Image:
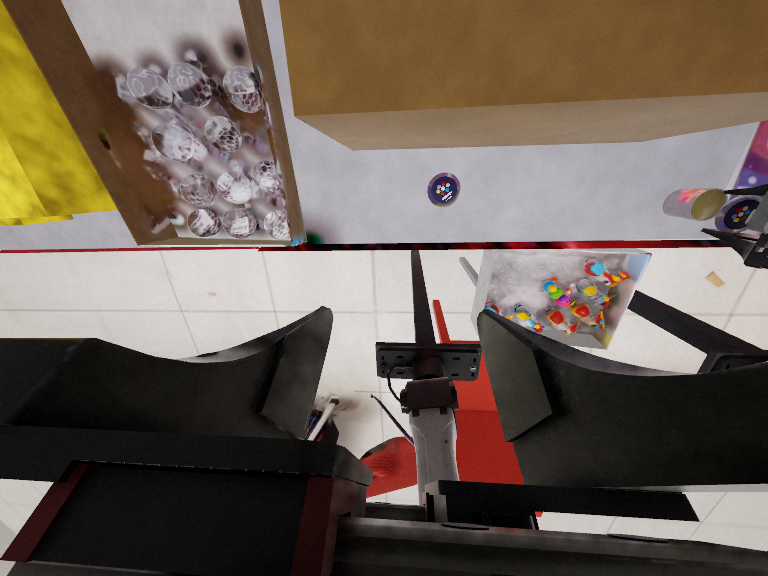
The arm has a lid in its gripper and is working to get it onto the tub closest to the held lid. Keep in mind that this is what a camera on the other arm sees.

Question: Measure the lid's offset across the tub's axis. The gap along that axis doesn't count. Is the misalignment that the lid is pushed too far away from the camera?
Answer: Yes

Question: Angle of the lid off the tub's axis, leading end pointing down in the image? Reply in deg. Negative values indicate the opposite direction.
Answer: -0.1

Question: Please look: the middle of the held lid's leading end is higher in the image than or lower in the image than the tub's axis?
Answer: Lower

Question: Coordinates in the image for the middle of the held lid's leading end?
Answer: (737, 214)

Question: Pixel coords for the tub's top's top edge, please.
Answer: (714, 194)

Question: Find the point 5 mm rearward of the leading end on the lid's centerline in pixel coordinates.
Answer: (741, 214)

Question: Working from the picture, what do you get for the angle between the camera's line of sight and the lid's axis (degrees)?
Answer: 46.9°

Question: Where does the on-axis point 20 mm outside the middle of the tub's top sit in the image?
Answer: (725, 206)

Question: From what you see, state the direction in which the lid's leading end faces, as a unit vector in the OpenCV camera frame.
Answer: [0.12, -0.39, 0.91]

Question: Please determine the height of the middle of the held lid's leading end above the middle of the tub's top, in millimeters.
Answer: 28.1 mm

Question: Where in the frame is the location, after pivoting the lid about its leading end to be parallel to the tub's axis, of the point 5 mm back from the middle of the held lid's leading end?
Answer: (742, 214)

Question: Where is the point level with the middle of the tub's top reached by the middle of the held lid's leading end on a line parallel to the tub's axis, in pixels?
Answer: (713, 211)

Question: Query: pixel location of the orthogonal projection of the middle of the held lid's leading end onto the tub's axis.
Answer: (732, 207)
